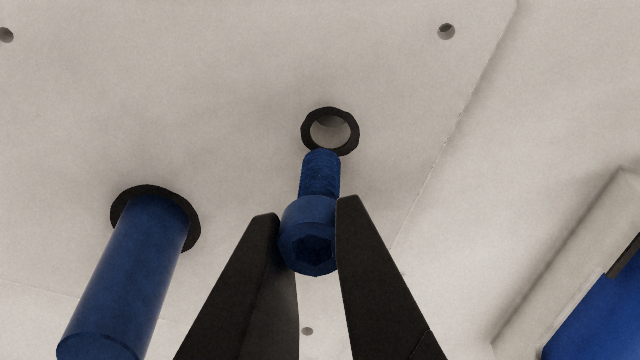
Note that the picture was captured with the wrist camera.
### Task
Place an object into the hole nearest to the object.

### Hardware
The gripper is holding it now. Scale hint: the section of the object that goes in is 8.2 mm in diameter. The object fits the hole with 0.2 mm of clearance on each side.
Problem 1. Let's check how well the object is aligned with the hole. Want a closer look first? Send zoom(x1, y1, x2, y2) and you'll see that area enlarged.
zoom(230, 100, 450, 320)
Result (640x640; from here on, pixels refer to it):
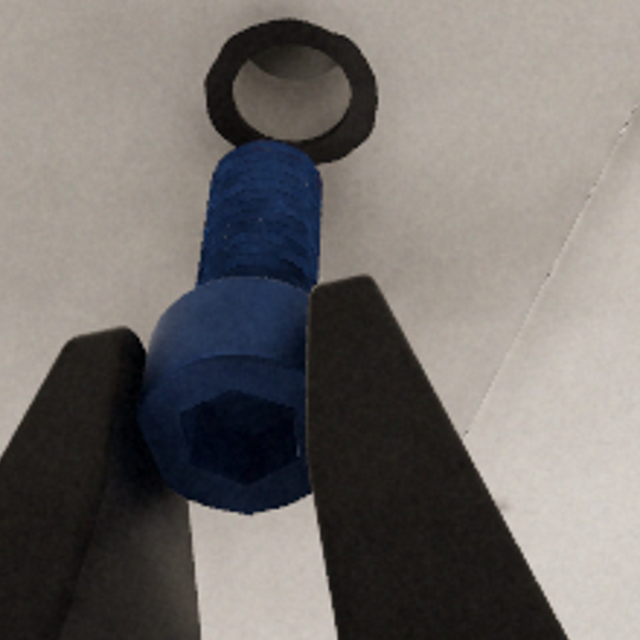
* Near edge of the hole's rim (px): (295, 44)
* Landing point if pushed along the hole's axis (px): (269, 149)
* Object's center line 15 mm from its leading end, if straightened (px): (256, 307)
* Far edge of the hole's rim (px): (287, 147)
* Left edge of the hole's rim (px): (231, 92)
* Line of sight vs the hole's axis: 31°
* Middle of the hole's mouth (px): (291, 97)
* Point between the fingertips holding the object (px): (229, 357)
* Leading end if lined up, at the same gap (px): (289, 130)
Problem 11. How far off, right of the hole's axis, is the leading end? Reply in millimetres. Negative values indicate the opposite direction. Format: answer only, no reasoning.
-1.4
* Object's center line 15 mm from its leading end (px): (253, 305)
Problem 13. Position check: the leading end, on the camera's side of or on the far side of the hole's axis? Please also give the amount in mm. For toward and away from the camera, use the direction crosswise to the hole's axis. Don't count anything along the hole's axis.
4.7 mm to the far side
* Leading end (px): (266, 183)
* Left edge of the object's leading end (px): (210, 179)
